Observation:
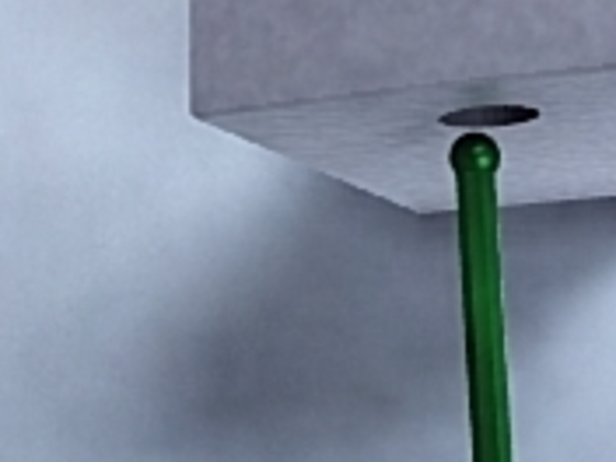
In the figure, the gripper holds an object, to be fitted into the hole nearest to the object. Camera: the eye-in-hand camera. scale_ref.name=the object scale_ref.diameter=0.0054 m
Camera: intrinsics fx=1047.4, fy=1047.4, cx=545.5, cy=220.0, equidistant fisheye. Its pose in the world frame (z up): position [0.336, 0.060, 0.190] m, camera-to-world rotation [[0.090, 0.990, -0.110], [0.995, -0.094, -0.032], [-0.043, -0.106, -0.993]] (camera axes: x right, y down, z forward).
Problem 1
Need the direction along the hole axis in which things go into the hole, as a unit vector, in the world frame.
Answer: [-1.00, 0.02, 0.00]

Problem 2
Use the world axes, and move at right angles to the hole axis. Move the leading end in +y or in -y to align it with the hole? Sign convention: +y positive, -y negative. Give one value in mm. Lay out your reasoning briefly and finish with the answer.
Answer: Move right ≈ 1.8 mm, along [0.02, 1.00, -0.09]
Move away from the camera ≈ 3.9 mm, along [0.00, -0.09, -1.00]
y: 1.8 × 1.0 + 3.9 × -0.09 = 1.4 mm
Answer: 1.4

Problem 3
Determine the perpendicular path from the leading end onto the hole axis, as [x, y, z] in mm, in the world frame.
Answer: [0.0, 1.5, -4.0]

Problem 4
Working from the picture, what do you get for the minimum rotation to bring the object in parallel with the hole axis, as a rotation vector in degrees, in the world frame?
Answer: [0, 0, 0]

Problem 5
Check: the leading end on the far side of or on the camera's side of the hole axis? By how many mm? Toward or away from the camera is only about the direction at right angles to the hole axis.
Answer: 3.9 mm to the camera's side

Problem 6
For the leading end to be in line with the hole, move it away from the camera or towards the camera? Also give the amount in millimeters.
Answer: 3.9 mm away

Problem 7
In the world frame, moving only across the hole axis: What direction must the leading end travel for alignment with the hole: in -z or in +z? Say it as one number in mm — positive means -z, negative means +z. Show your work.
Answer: Move right ≈ 1.8 mm, along [0.02, 1.00, -0.09]
Move away from the camera ≈ 3.9 mm, along [0.00, -0.09, -1.00]
z: 1.8 × -0.09 + 3.9 × -1.0 = -4.1 mm
Answer: 4.1

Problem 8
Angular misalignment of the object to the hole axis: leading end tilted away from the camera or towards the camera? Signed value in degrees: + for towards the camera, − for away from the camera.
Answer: 0

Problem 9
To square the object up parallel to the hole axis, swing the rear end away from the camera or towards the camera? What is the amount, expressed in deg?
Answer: 0 degrees

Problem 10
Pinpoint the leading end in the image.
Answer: (473, 132)

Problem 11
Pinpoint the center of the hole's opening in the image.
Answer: (489, 117)

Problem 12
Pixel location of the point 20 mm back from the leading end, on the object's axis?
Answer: (484, 324)

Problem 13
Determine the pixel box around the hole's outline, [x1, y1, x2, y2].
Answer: [439, 105, 540, 127]

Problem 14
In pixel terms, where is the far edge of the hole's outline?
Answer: (489, 127)

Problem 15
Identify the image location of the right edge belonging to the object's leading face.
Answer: (496, 130)

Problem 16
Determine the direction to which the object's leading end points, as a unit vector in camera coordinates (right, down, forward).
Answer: [-0.06, -0.99, 0.12]

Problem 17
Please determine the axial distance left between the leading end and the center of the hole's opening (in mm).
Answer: 2.3

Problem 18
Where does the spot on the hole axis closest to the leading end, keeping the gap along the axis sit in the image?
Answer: (491, 138)

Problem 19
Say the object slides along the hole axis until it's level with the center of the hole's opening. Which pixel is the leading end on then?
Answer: (472, 110)

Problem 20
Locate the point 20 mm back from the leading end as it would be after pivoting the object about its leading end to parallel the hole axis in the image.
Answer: (485, 324)
